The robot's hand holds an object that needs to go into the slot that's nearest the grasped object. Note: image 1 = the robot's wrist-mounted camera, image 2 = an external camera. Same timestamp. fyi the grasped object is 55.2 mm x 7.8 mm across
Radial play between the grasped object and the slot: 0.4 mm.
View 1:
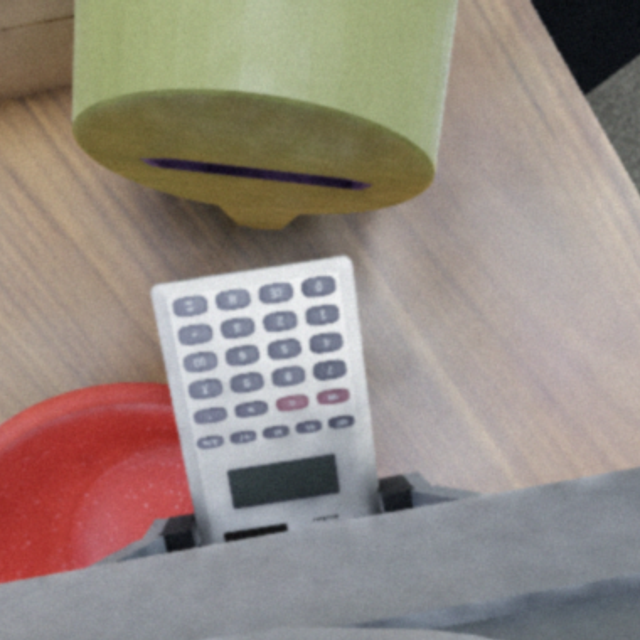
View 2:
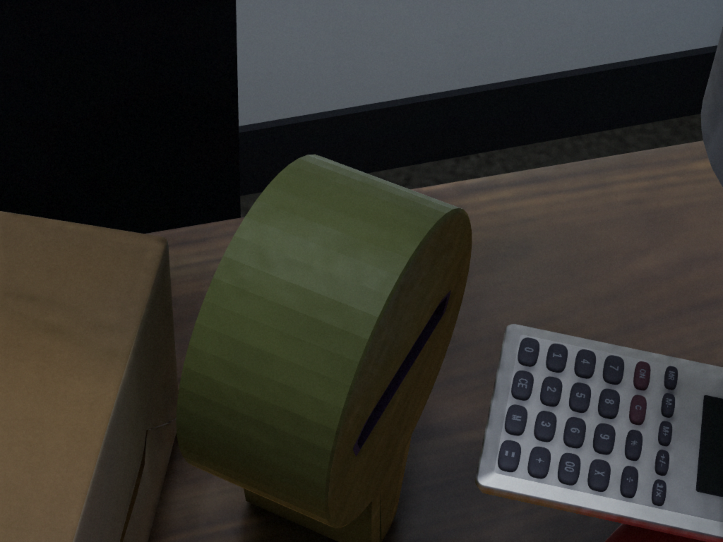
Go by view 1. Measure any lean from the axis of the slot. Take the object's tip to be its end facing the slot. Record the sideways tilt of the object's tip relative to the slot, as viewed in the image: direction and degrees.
Left, 14°

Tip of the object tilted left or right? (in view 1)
Left

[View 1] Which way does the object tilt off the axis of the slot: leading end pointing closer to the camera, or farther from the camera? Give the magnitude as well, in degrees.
Closer, 1 deg

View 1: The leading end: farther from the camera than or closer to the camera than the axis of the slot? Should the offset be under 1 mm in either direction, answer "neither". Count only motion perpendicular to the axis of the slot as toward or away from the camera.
neither
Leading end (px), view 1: (250, 269)
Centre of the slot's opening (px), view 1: (257, 173)
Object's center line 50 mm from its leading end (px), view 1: (278, 444)
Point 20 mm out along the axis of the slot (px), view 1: (251, 251)
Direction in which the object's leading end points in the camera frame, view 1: [-0.15, -0.97, -0.19]
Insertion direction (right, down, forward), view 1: [0.09, -0.98, -0.16]
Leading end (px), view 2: (490, 404)
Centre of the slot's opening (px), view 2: (403, 369)
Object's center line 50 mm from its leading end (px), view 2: (680, 444)
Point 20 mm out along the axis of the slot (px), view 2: (473, 397)
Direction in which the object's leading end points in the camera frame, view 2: [-0.98, -0.20, 0.09]
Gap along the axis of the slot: 24.8 mm
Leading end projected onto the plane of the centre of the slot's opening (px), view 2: (404, 369)
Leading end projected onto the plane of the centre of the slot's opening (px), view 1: (258, 173)

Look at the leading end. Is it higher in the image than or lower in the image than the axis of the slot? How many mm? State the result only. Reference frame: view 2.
Higher, 0.1 mm
